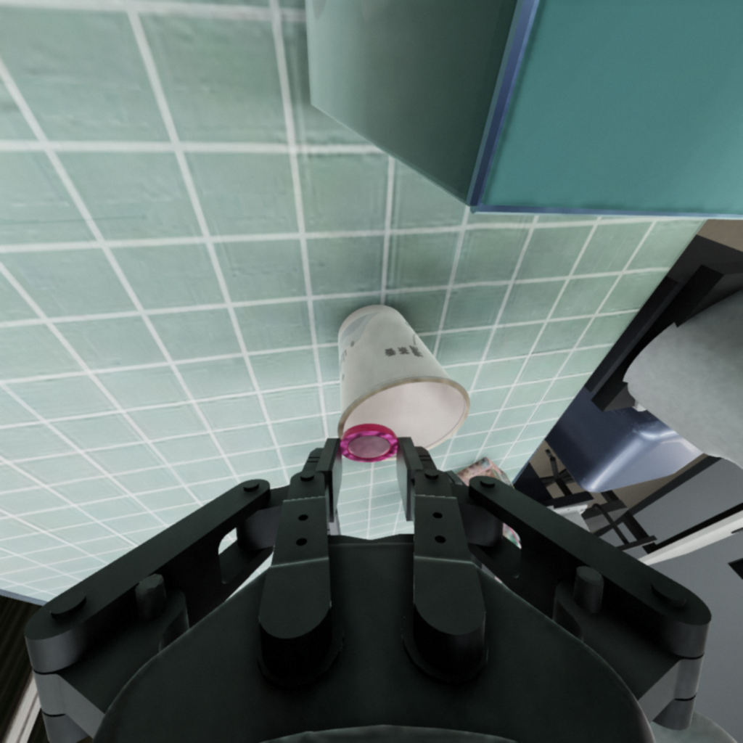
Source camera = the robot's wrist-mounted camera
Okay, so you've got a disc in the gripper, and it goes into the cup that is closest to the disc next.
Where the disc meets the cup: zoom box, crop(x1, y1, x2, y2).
crop(210, 300, 580, 670)
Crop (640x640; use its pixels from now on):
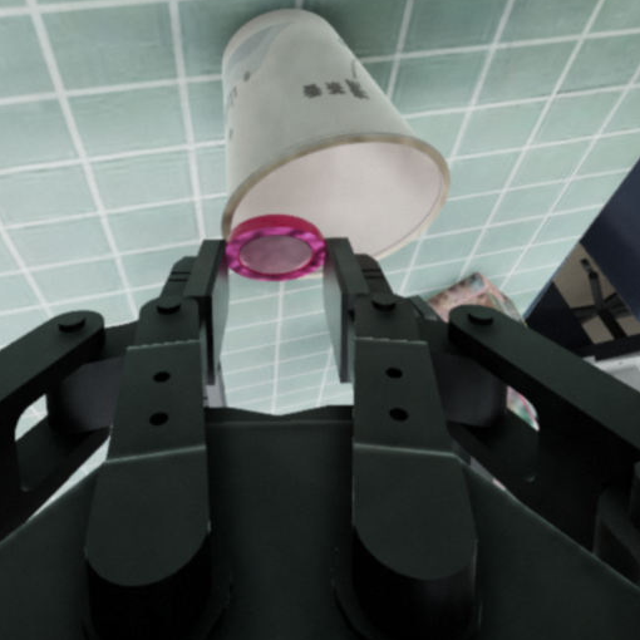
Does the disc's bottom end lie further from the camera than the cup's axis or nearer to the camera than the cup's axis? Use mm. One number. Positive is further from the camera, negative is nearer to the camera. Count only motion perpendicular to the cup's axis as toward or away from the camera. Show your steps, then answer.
Leading end at (275, 238), cup at (340, 216)
Gap along the axis ≈ 5.5 mm
Pushed straight in, it lands at (271, 223)
Its miss has a component of 13.6 px nearer to the camera
Scale that way ≈ 1.84 px/mm
Offset = 13.6 / 1.84 = 7.4 mm
Answer: -7.4
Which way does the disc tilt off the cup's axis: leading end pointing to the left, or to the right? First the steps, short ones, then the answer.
Leading end at (275, 238)
10 mm back along its center line: (276, 268)
If it were straight, that would be at (283, 268)
The difference has a component of 6.9 px to the left
At about 3.55 px/mm, that's 6.9 / 3.55 = 1.9 mm
Its tail end leans asin(1.9 / 10) = 11° that way, so its leading end points to the right
Answer: Right
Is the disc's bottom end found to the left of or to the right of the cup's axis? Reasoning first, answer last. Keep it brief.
Leading end at (275, 238), cup at (340, 216)
Gap along the axis ≈ 5.5 mm
Pushed straight in, it lands at (271, 223)
Its miss has a component of 67.4 px to the left
Scale that way ≈ 3.25 px/mm
Offset = 67.4 / 3.25 = 20.7 mm
Answer: Left
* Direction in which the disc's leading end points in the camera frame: [-0.02, -0.70, 0.71]
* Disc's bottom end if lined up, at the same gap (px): (345, 230)
